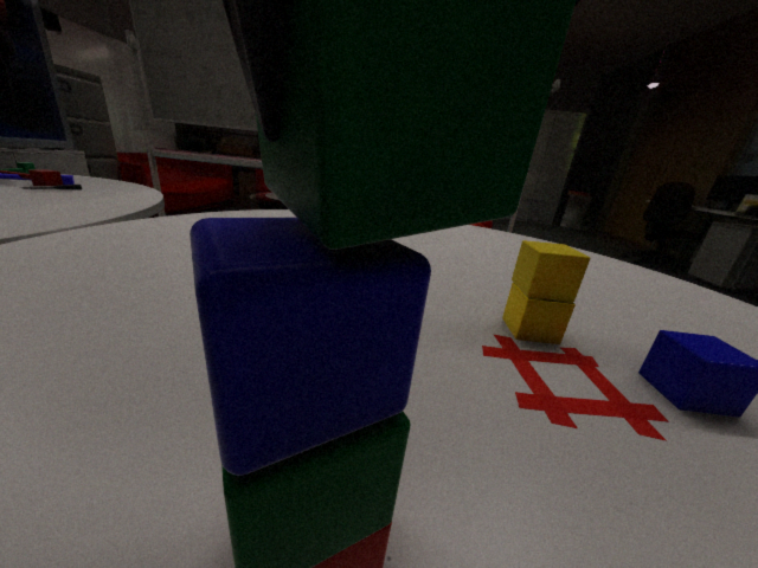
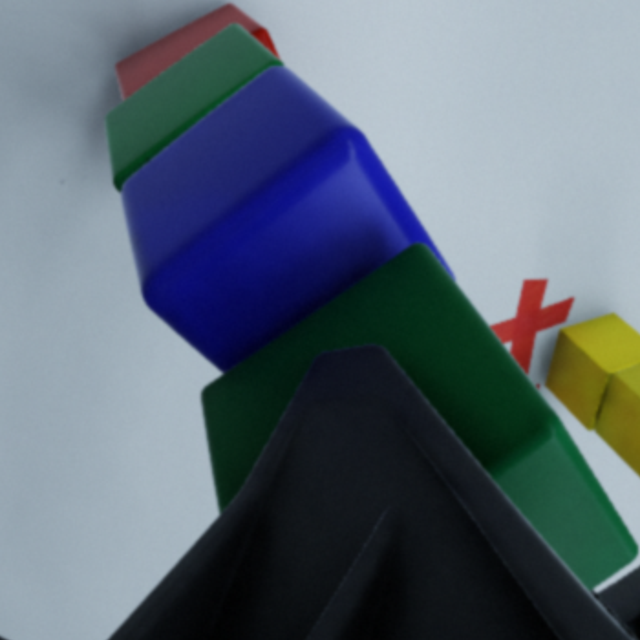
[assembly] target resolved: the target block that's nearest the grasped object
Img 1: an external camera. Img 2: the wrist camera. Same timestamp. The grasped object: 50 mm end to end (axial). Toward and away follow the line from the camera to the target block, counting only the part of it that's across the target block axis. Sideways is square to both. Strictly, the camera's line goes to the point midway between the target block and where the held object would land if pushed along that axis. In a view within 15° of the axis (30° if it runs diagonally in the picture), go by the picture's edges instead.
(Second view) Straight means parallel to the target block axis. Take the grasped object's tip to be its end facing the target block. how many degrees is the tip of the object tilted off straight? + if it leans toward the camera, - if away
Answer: -6°
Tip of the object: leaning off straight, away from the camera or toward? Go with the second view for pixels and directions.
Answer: Away
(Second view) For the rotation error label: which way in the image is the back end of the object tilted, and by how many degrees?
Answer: Left, 6°
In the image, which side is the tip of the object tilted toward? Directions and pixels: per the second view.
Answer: Right
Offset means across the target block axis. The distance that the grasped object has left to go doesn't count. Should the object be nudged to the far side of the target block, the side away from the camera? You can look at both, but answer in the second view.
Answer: No
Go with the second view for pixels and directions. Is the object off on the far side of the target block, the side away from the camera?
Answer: Yes
